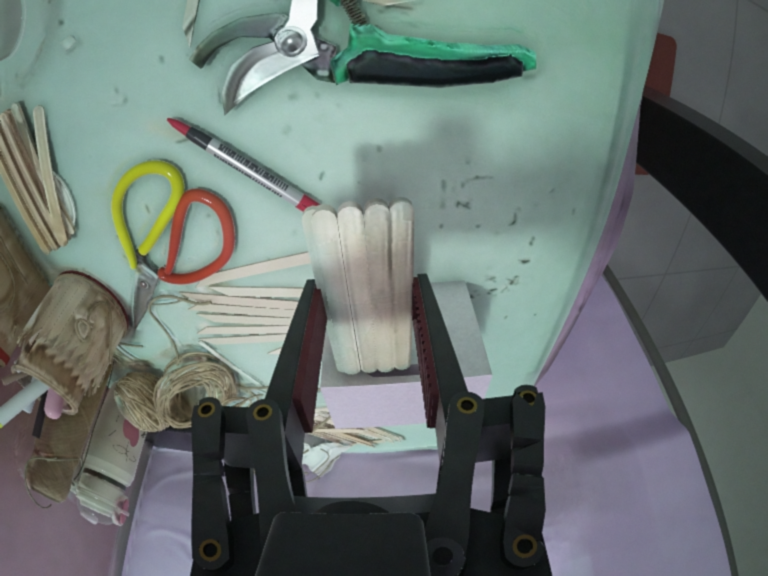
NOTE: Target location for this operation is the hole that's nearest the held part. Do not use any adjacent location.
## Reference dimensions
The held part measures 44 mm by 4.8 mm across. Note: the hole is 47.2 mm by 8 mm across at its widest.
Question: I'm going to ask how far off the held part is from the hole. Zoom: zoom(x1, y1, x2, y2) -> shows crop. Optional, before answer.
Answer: zoom(230, 210, 530, 510)
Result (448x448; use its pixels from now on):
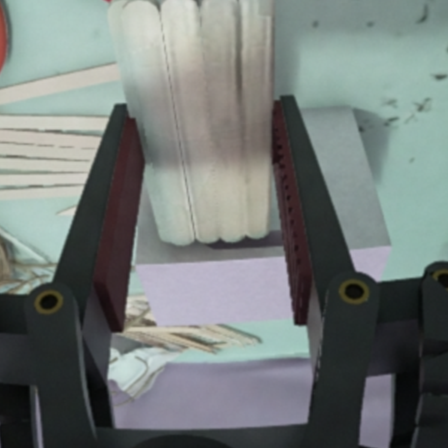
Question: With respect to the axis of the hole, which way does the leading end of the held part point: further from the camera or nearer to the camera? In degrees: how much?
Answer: 1° further
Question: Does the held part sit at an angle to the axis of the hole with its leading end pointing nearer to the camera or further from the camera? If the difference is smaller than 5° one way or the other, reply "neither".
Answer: neither
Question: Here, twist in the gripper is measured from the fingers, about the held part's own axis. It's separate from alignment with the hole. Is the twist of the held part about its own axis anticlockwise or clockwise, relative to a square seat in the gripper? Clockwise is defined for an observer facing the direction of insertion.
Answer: Anticlockwise
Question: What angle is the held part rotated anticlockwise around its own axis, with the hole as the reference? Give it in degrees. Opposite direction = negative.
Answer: 2
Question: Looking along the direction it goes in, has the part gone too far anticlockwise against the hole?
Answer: Yes
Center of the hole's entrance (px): (262, 239)
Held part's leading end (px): (215, 238)
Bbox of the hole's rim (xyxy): [204, 227, 320, 249]
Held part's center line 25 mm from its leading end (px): (211, 202)
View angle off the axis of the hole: 34°
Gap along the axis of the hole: 0.0015 m
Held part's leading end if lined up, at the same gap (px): (262, 237)
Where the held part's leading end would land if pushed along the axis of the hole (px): (216, 240)
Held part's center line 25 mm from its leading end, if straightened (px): (211, 201)
